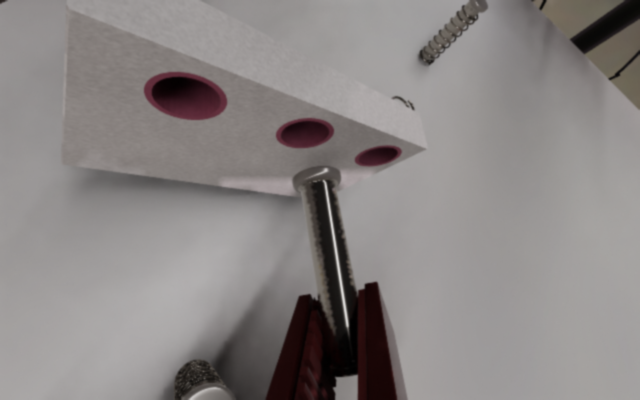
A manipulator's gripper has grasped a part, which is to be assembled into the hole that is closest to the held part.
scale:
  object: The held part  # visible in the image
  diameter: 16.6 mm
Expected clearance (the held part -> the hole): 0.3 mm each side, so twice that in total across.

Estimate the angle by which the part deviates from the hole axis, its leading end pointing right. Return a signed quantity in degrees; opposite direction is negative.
-3
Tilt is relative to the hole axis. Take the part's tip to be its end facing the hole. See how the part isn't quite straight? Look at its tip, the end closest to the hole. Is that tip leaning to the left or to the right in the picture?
Left
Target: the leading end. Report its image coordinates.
(316, 175)
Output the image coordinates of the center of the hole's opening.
(305, 134)
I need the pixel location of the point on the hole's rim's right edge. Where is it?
(329, 131)
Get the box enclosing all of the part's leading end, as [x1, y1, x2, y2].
[291, 164, 340, 185]
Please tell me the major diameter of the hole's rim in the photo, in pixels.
48 px
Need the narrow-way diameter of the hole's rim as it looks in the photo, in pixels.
25 px
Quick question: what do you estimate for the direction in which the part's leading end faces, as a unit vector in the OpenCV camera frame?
[-0.17, -0.94, 0.31]
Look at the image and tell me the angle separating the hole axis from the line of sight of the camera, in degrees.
60°
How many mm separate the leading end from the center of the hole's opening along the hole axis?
16 mm
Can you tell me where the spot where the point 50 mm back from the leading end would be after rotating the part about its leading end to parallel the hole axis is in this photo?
(334, 335)
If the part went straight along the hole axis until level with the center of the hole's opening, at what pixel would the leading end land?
(311, 133)
